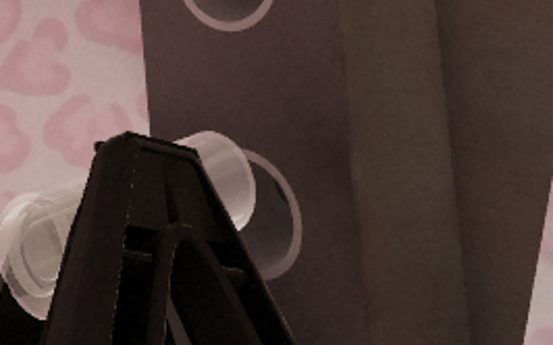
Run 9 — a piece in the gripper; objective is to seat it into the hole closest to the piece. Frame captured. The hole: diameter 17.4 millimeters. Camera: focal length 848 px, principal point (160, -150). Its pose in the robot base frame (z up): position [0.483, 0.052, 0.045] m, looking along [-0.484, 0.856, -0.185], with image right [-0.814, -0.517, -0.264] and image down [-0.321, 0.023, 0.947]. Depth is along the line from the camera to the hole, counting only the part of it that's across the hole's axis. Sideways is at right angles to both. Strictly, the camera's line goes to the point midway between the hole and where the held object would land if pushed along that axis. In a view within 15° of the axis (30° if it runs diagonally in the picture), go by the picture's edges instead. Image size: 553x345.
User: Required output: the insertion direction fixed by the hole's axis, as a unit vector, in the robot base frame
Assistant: [-0.89, 0.35, -0.31]

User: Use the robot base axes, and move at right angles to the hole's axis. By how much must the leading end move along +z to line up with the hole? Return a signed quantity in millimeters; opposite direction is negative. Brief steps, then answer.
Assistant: Move toward the bottom of the picture ≈ 6.1 mm, along [-0.46, -0.54, 0.71]
Move to the far side ≈ 2.6 mm, along [0.08, 0.77, 0.63]
z: 6.1 × 0.71 + 2.6 × 0.63 = 6.0 mm
Answer: 6.0

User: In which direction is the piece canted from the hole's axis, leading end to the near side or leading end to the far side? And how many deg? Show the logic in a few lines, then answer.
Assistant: Leading end at (216, 181)
30 mm back along its center line: (71, 239)
If it were straight, that would be at (81, 253)
The difference has a component of 4.3 px to the far side
At about 5.37 px/mm, that's 4.3 / 5.37 = 0.8 mm
Its rear end leans asin(0.8 / 30) = 2° that way, so its leading end points to the near side
Answer: Near side, 2°

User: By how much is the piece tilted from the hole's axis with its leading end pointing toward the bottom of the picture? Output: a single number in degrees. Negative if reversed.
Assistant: 4
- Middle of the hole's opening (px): (245, 213)
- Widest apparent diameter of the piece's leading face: 105 px
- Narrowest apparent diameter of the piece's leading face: 73 px
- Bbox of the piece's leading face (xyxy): [179, 131, 256, 233]
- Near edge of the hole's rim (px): (283, 191)
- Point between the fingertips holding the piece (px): (111, 187)
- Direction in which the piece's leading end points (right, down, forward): [0.67, 0.04, 0.74]
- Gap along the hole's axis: 6.0 mm
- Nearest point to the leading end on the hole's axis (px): (224, 226)
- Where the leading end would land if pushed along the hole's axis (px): (237, 170)
